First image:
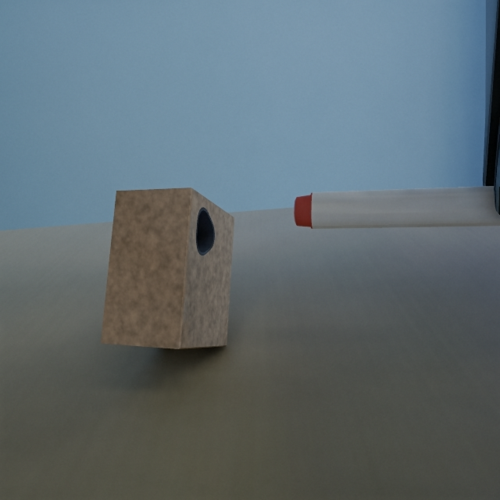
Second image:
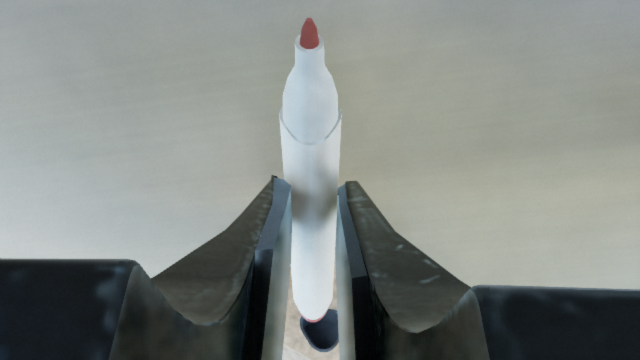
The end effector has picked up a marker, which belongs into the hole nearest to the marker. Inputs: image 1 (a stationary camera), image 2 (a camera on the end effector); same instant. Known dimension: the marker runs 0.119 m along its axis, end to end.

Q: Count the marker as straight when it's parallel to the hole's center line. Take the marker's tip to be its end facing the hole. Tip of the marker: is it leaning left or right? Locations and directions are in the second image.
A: Right.

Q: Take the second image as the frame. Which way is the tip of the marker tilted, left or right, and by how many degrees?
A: Right, 3 degrees

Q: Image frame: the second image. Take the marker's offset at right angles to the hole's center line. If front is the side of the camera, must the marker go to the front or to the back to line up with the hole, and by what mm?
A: To the back, 6.0 mm.

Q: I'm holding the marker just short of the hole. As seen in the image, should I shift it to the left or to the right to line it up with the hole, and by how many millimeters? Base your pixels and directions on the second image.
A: To the right, 4.4 mm

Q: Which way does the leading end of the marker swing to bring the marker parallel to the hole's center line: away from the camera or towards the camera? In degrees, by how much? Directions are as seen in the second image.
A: 0°

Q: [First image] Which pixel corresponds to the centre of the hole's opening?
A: (205, 232)

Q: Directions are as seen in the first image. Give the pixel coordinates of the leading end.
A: (295, 212)

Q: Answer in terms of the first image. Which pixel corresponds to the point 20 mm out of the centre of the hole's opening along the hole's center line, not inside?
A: (258, 231)

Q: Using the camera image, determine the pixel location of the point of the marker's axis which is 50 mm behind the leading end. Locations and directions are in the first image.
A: (452, 208)

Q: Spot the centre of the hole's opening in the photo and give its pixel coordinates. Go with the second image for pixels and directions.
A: (323, 327)

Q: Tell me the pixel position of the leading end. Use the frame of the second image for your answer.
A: (313, 307)

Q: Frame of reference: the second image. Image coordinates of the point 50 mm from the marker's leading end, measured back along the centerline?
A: (312, 229)

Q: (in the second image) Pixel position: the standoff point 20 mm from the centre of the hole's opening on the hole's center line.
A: (326, 306)

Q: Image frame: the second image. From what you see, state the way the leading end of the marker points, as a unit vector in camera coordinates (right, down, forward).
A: [0.00, 0.56, 0.83]

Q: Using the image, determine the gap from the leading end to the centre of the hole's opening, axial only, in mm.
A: 32.2 mm

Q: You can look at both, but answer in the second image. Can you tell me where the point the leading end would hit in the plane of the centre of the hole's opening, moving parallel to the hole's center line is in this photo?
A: (308, 341)

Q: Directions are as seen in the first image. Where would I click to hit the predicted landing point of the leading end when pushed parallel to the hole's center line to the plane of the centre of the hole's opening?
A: (208, 214)

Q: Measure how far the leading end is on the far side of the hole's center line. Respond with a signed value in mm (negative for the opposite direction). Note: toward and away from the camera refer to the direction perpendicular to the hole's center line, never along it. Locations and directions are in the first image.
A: 3.6

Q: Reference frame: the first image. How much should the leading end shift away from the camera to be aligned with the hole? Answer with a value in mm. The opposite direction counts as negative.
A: -3.6
